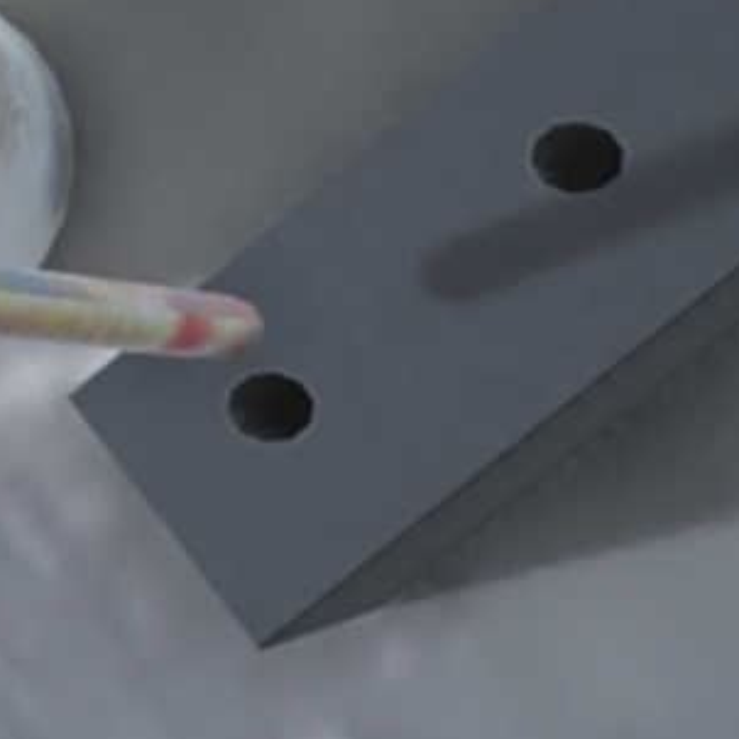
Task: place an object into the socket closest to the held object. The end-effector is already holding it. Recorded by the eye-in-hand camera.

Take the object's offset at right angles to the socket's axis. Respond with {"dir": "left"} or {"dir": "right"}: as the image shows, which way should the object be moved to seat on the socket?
{"dir": "left"}
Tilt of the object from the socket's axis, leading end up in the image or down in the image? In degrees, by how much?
2° down
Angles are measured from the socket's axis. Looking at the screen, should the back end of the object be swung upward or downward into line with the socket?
downward
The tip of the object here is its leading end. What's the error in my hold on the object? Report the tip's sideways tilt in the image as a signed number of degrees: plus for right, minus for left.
7°
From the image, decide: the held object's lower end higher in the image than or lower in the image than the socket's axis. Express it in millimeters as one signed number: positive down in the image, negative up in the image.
-5.7
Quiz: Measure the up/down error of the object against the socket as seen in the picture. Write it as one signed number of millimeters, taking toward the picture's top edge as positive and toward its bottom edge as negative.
+5.7 mm
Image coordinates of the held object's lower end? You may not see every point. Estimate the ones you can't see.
(228, 328)
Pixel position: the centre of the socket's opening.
(270, 407)
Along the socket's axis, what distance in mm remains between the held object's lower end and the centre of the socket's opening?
Unclear when looking along the axis: probably 9 to 33 mm. A look from the side would settle it.
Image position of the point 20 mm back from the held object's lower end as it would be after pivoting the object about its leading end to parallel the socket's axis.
(150, 324)
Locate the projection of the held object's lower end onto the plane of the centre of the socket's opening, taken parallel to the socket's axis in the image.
(276, 330)
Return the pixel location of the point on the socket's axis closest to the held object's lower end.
(222, 409)
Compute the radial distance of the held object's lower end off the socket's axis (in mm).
5.8
